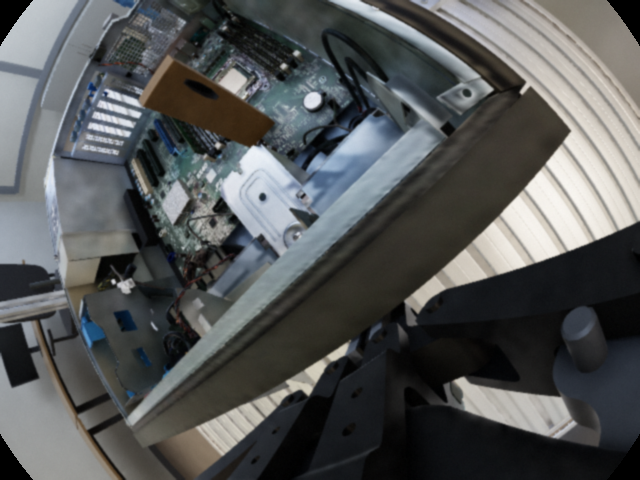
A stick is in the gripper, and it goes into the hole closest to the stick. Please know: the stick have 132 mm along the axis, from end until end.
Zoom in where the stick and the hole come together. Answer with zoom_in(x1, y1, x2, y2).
zoom_in(180, 30, 410, 260)
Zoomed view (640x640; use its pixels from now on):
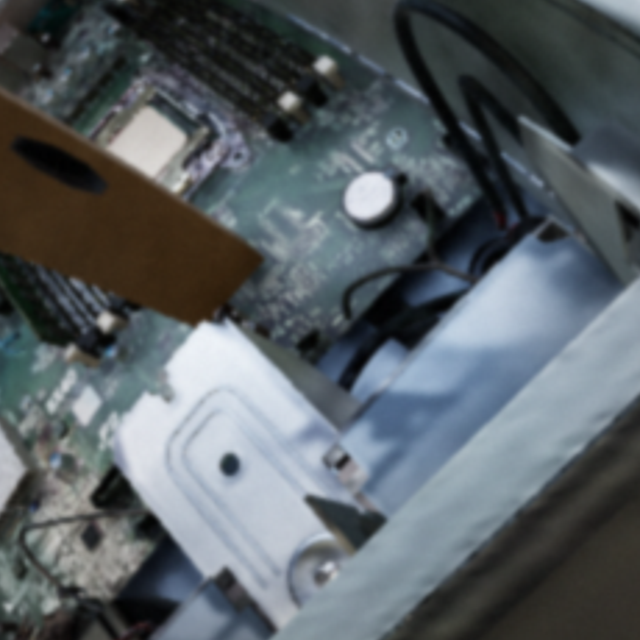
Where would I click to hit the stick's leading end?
(346, 507)
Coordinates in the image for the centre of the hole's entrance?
(61, 166)
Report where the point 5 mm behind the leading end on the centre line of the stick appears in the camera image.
(362, 525)
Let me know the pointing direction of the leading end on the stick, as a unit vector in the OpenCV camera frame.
[-0.61, -0.74, 0.29]
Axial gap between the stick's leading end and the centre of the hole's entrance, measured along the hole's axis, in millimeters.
130.7 mm
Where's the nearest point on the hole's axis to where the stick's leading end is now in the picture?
(361, 493)
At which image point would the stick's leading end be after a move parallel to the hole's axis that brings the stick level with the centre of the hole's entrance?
(52, 176)
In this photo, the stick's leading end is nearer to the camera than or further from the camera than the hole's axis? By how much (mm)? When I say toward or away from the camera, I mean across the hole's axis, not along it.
0.3 mm further
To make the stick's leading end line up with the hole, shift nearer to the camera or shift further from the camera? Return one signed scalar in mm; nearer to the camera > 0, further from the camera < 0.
+0.3
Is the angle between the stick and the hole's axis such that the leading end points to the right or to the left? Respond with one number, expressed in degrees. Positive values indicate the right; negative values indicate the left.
+1
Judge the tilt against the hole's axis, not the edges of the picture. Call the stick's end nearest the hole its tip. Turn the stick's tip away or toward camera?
toward
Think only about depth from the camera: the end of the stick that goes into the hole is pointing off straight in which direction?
Away from the camera
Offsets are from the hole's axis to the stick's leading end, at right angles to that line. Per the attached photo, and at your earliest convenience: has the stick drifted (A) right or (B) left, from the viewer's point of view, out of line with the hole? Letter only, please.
B
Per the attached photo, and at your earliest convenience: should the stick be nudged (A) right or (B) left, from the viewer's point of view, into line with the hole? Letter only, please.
A
